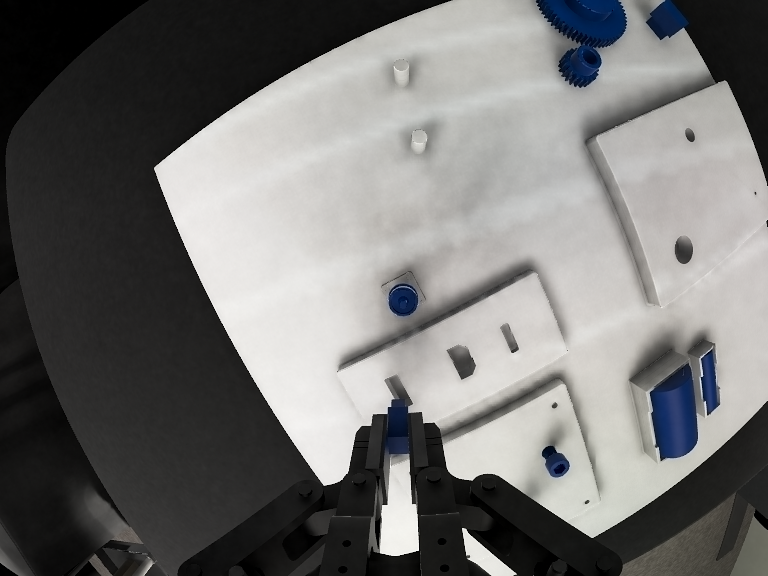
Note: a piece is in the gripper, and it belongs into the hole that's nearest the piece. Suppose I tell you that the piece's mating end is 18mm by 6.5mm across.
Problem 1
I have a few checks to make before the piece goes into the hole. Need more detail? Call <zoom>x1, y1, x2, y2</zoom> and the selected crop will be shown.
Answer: <zoom>320, 350, 440, 470</zoom>
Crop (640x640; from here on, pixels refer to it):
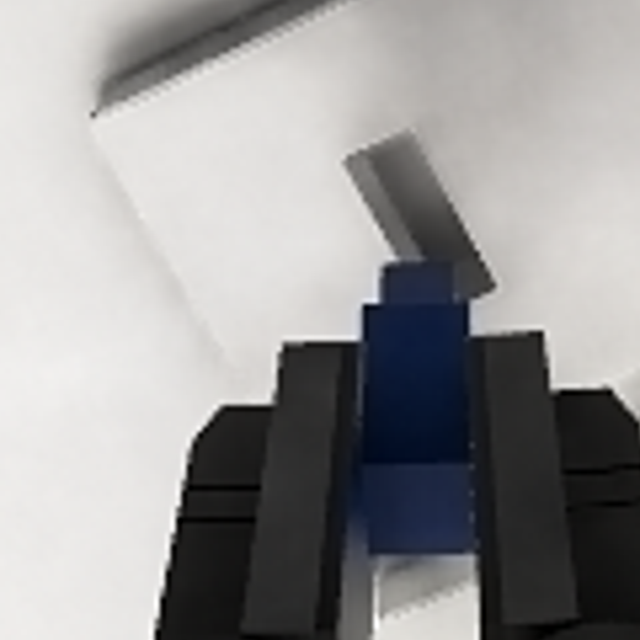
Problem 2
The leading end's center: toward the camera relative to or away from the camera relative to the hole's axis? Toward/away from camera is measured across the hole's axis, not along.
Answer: Away
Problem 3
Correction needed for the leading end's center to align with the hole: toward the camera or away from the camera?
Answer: Toward
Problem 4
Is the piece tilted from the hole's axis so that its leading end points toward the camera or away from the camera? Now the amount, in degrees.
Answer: Toward, 5°
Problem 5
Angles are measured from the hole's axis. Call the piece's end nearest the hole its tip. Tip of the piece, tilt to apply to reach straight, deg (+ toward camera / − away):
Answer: -5°
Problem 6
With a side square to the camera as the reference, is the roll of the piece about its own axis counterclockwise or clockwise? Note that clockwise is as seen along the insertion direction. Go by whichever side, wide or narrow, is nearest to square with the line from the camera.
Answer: Counterclockwise
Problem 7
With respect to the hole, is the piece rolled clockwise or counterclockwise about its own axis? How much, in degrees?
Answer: Clockwise, 25°
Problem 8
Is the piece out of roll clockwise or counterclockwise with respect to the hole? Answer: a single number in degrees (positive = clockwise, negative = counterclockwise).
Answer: 25
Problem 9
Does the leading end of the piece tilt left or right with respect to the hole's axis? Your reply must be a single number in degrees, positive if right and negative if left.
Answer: -1
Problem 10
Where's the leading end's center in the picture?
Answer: [421, 345]
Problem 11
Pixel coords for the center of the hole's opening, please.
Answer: [420, 225]
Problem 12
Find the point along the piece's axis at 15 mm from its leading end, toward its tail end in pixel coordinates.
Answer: [420, 435]
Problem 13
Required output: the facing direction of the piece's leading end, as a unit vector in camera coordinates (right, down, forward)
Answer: [0.04, -0.20, 0.98]
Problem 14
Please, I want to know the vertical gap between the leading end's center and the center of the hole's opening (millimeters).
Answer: 15 mm
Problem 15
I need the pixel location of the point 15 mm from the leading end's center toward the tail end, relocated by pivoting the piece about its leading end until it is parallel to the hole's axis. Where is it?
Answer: [417, 423]
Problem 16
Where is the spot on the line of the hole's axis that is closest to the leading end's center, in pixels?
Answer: [417, 287]
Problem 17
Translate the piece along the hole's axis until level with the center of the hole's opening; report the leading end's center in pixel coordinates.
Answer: [423, 279]
